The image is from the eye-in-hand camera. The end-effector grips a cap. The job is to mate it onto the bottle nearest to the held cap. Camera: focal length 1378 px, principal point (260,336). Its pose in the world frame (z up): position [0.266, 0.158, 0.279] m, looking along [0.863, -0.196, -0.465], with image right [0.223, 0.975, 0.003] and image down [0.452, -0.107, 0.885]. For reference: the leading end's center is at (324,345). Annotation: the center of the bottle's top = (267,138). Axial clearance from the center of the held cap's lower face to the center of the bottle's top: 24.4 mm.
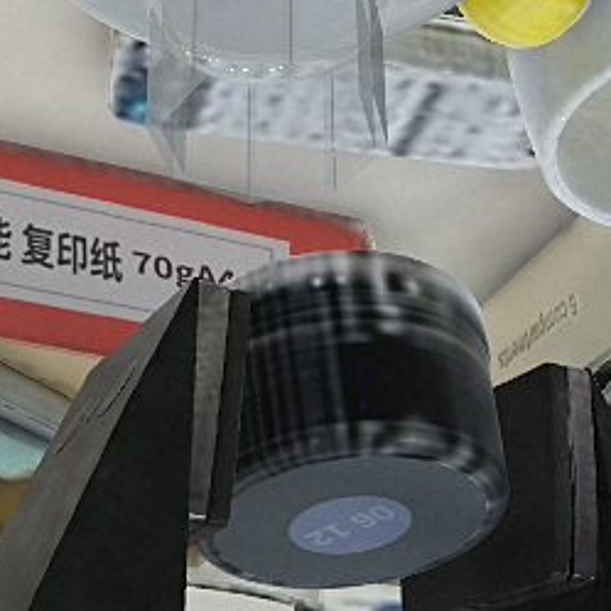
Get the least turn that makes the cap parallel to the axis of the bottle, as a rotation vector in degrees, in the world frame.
[6, 6, 0]
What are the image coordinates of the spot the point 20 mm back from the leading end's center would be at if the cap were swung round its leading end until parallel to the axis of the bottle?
(330,534)
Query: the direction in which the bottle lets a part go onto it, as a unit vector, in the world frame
[0.00, 0.00, -1.00]
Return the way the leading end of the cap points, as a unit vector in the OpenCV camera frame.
[-0.09, -0.82, 0.57]
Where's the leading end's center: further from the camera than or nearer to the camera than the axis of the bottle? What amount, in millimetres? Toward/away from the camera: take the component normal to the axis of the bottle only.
Further, 1.7 mm
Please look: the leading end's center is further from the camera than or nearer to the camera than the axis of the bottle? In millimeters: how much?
Further, 1.7 mm
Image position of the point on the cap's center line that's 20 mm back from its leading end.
(349,523)
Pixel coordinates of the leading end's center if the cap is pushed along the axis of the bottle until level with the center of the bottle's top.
(319,146)
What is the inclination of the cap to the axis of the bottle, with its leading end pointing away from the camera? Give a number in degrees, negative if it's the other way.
+7.1
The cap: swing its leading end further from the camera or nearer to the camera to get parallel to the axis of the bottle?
Nearer
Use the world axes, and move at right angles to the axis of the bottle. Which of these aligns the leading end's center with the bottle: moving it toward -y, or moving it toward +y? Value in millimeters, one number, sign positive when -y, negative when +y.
+5.2
